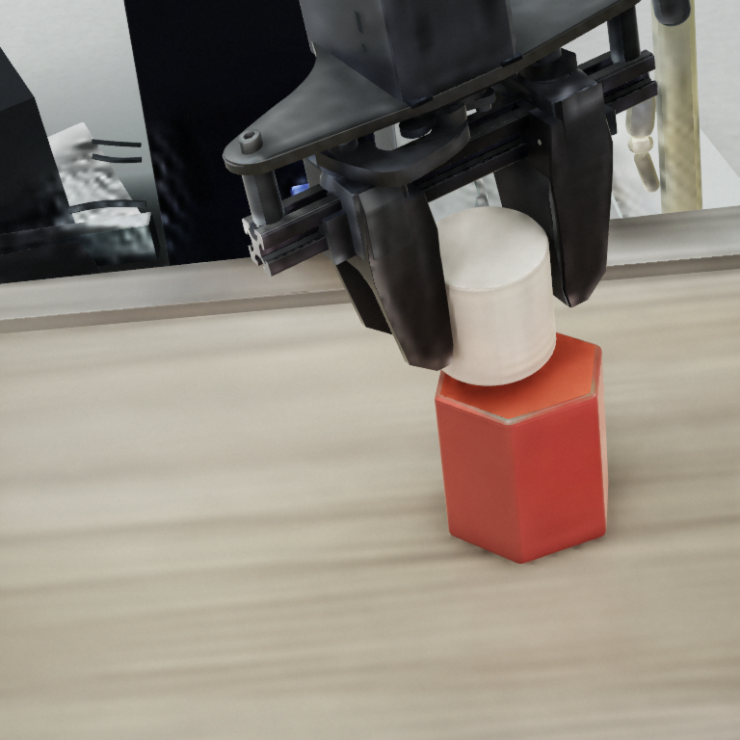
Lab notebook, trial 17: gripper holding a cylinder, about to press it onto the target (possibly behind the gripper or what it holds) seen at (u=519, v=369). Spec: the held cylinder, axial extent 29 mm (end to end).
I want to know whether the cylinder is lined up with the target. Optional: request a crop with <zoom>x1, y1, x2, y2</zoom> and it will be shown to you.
<zoom>280, 50, 690, 460</zoom>
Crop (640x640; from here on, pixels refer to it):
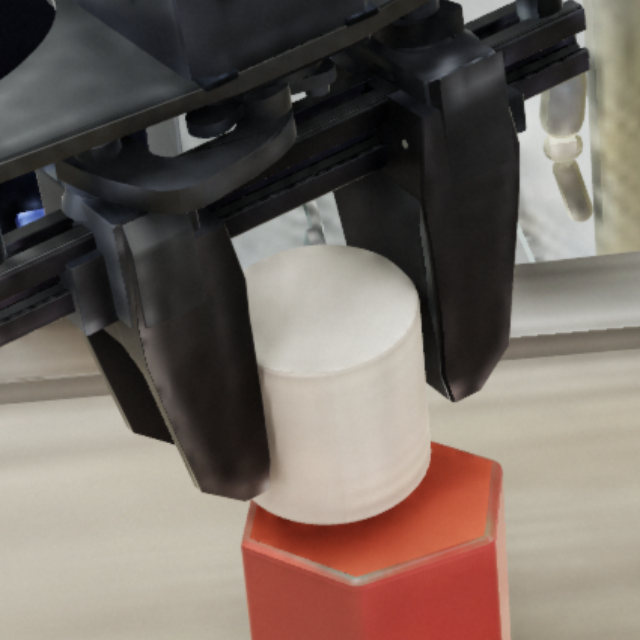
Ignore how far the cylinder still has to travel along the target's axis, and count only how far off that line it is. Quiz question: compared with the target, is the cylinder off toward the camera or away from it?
Away from it
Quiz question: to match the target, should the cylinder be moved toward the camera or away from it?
Toward it
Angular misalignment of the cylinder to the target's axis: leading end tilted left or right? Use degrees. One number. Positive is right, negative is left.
0.6
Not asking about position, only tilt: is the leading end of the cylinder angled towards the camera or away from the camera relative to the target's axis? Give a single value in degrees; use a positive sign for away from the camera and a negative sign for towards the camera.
10.6
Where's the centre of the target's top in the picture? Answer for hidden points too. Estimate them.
[372, 499]
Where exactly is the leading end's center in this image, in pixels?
[333, 459]
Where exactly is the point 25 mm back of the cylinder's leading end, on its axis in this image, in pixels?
[319, 329]
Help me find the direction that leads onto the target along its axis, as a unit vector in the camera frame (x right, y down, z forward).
[0.11, 0.84, 0.53]
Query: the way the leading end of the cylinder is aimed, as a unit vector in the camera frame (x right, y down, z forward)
[0.12, 0.73, 0.67]
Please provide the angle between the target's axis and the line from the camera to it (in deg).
57.6°
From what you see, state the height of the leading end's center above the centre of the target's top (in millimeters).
5 mm
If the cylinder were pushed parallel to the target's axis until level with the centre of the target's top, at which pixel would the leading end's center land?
[336, 491]
